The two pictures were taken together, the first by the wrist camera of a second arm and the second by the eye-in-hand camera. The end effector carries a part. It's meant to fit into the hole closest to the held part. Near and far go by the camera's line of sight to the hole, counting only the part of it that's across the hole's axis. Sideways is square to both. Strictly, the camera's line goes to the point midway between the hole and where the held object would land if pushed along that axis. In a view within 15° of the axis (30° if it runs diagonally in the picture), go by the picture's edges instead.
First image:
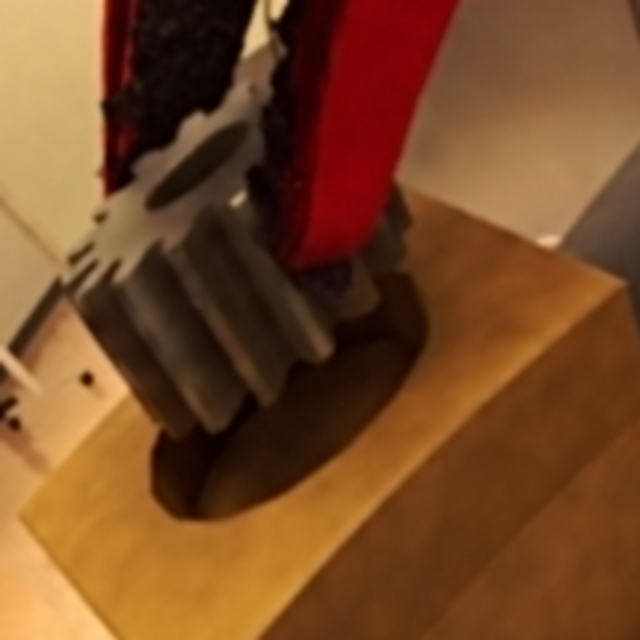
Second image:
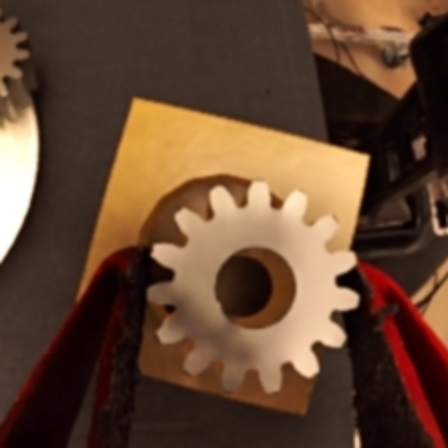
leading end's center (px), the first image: [278, 311]
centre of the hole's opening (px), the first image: [284, 384]
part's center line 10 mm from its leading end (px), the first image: [246, 255]
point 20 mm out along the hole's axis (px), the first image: [227, 266]
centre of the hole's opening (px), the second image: [219, 258]
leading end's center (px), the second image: [241, 286]
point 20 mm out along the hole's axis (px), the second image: [217, 258]
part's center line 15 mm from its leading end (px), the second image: [249, 287]
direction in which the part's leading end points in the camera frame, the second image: [-0.02, 0.18, 0.98]
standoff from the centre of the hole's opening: 0.0054 m
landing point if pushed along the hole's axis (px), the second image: [241, 285]
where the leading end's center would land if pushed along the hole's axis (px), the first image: [292, 342]

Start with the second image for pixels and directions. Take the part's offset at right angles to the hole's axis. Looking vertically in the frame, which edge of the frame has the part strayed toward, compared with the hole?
The bottom edge

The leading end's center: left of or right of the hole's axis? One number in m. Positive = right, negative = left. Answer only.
0.0055

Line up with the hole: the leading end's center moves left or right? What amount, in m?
0.0055 m left

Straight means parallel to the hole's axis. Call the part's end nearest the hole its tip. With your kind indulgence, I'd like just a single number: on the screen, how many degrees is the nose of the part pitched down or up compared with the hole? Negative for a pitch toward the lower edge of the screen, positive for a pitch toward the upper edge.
-3°
